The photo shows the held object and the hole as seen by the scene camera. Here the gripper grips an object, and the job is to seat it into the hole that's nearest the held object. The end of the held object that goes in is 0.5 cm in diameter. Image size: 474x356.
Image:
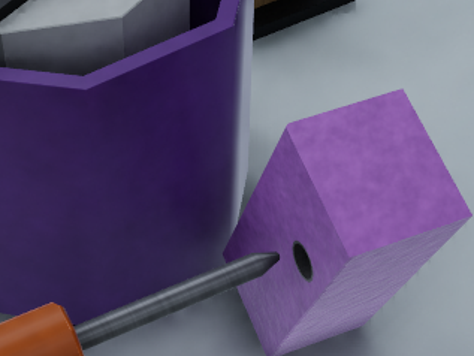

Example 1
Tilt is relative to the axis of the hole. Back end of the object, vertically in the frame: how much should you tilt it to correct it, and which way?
4°, up
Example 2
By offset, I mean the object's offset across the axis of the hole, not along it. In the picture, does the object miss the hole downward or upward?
It misses upward in the picture.
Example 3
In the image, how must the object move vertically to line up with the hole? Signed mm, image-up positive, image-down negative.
-3 mm
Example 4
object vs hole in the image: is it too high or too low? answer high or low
high
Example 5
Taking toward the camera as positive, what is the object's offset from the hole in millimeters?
-5 mm
